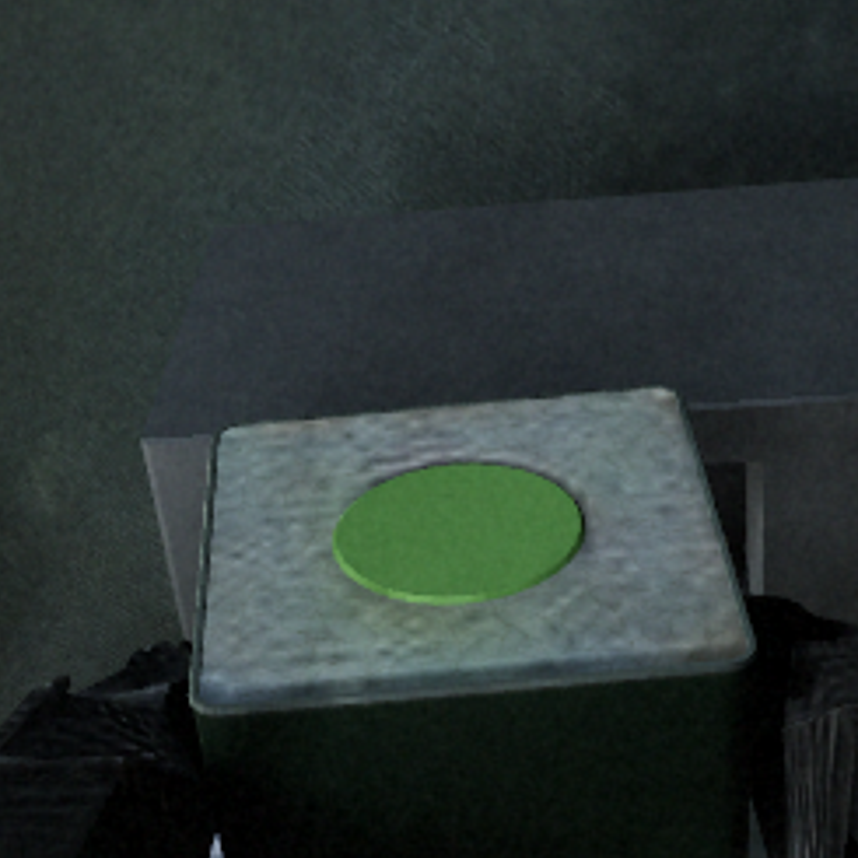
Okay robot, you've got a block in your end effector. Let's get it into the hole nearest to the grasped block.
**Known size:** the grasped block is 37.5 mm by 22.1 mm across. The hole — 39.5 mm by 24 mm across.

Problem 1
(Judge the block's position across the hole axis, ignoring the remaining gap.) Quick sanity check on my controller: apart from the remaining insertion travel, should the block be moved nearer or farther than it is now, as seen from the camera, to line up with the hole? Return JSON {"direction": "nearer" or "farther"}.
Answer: {"direction": "farther"}
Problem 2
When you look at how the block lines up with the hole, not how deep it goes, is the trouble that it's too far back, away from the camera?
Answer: No
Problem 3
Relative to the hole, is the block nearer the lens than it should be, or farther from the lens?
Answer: Nearer
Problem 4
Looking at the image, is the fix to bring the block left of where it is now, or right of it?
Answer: The fix is to bring it right.
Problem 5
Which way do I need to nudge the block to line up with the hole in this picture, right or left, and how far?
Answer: Right, 9.0 mm
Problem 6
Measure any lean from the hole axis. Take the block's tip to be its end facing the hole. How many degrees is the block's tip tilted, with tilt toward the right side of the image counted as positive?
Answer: -6°
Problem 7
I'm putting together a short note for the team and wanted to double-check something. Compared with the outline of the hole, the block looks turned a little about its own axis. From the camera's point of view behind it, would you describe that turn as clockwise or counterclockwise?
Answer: Clockwise
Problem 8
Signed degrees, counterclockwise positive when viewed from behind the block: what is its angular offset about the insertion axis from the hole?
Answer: -2
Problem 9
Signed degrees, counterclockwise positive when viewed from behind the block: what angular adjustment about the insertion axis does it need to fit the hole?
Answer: +2
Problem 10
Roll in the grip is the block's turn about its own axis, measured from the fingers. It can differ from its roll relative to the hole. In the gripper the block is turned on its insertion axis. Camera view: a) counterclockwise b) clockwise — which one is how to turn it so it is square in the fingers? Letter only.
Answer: b
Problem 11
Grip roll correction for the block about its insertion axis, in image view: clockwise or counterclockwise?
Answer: clockwise
